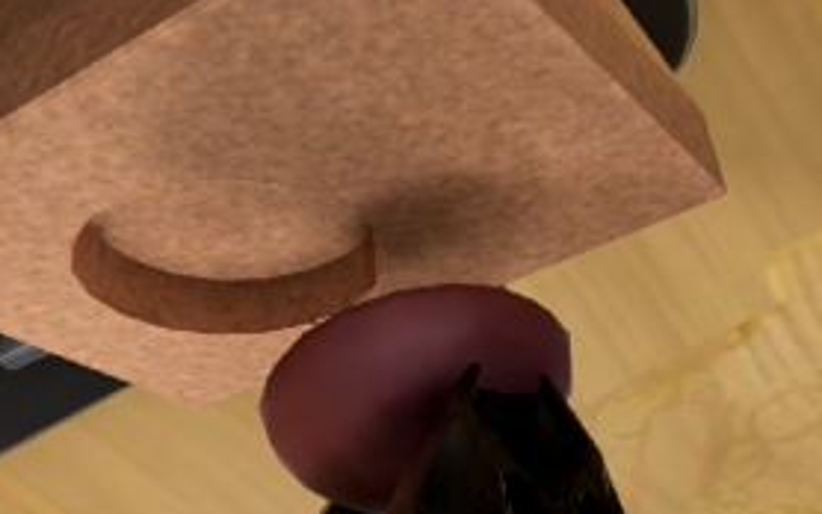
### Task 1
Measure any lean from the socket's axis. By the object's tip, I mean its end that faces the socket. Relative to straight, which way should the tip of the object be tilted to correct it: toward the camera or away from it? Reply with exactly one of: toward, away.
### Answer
toward
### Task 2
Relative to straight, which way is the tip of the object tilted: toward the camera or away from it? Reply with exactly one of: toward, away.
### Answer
away
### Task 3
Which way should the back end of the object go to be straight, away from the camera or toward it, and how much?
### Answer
Away from the camera, 4.6 degrees.
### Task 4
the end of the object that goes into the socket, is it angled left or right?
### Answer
left
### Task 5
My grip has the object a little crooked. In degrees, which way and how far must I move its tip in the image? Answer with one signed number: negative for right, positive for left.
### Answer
-6.8°
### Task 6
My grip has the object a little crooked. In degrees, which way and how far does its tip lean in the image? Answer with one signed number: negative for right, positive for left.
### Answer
6.8°
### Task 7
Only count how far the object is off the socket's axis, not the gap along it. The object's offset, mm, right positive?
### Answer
25 mm
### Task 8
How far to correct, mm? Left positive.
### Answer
25 mm
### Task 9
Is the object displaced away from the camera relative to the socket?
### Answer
No
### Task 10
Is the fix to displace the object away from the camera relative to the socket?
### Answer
Yes
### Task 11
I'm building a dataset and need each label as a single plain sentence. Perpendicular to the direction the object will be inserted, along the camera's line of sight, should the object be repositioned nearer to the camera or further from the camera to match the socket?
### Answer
It should be repositioned further from the camera.
